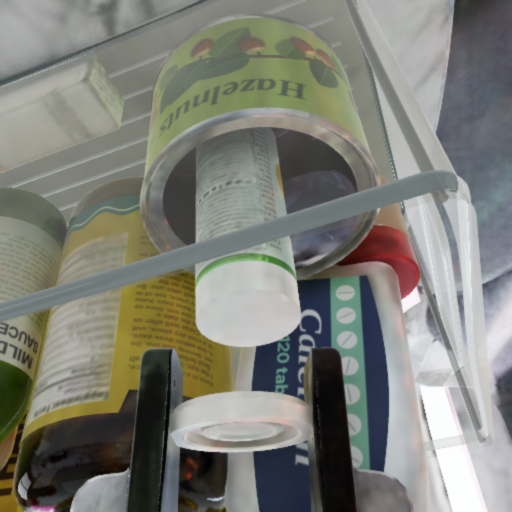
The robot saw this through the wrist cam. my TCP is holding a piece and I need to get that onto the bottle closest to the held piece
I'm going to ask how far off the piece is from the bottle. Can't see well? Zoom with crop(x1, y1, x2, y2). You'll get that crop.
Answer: crop(90, 222, 380, 512)
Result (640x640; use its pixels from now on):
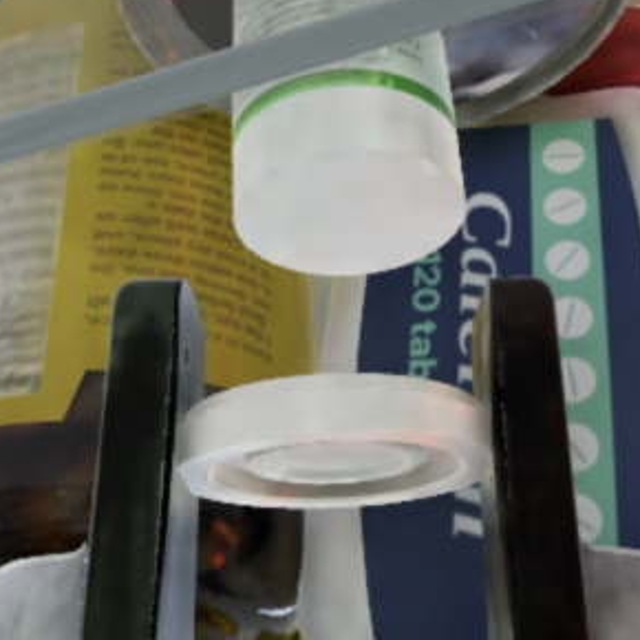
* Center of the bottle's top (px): (350, 218)
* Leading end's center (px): (334, 417)
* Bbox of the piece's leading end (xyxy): [184, 371, 483, 455]
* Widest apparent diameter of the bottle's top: 234 px
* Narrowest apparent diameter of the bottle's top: 127 px
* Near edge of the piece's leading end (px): (329, 371)
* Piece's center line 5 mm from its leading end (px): (335, 466)
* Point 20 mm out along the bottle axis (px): (360, 366)
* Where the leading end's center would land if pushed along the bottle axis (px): (323, 196)
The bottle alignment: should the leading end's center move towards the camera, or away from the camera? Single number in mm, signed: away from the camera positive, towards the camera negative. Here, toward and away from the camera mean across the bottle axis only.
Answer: 5
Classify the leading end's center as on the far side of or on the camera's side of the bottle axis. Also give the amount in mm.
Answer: Camera's side, 5 mm
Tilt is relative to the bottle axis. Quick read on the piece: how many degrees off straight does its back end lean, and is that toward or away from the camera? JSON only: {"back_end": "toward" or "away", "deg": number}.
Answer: {"back_end": "away", "deg": 8}
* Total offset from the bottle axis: 6 mm
